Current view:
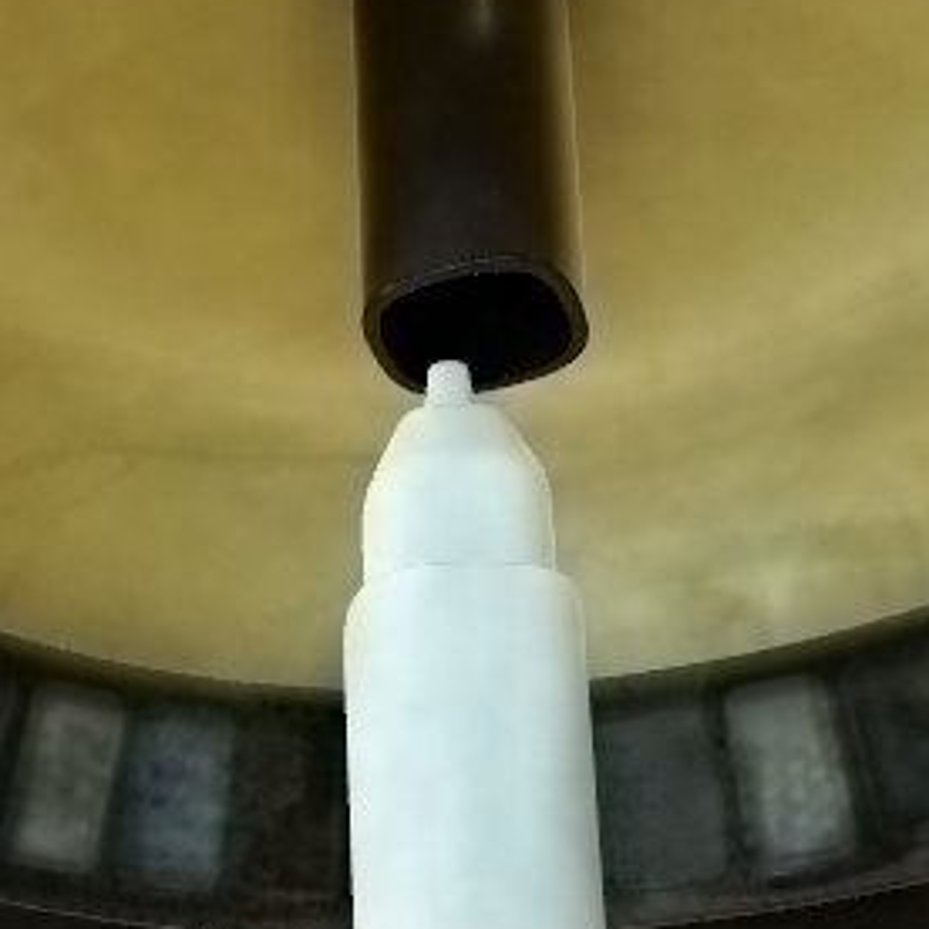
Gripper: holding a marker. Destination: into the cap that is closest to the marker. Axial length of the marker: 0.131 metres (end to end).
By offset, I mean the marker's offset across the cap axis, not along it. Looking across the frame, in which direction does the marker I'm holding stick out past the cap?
To the left.
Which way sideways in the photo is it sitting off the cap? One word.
left
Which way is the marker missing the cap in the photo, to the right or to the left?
It's missing it to the left.
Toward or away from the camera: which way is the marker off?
Toward the camera
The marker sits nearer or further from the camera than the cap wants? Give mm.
Nearer, 2 mm.
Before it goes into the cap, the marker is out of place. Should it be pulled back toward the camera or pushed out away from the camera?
Pushed out
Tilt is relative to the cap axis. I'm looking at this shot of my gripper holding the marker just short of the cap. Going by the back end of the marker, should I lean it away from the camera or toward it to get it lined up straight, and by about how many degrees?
Away from the camera, 4°
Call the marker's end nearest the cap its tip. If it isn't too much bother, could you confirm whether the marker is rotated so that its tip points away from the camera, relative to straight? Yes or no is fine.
Yes
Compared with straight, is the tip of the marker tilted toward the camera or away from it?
The tip is tilted 4° away from the camera.
